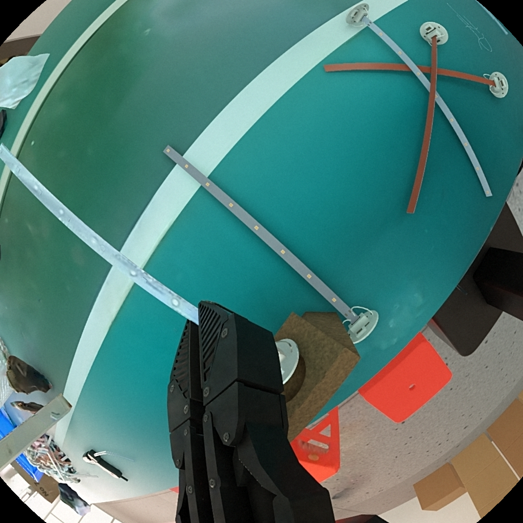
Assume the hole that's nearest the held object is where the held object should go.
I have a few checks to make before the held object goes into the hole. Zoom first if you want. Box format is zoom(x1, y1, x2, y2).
zoom(80, 190, 390, 500)
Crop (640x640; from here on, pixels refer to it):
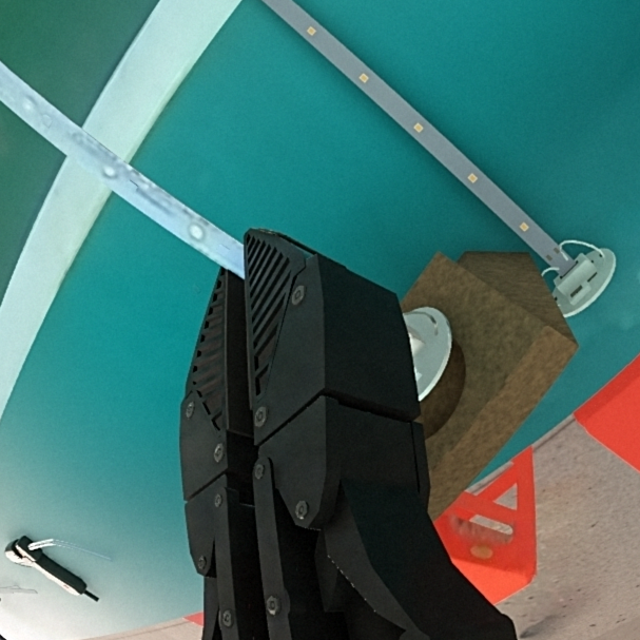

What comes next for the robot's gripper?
Tilt the held object's rear end 2.7° down in the image and 5.8° towards the camera, pivoting on its leading end. Move the held object 7.9 mm down in the image. Then guide it straight in.
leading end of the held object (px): (409, 359)
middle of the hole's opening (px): (415, 385)
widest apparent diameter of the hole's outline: 123 px
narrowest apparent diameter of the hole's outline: 85 px
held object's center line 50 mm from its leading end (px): (297, 294)
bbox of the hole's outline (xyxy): [371, 329, 465, 445]
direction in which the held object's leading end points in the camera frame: [0.75, 0.60, 0.29]
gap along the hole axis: 8.3 mm
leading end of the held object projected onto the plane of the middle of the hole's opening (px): (424, 367)
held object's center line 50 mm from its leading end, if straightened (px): (299, 303)
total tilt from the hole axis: 6.4°
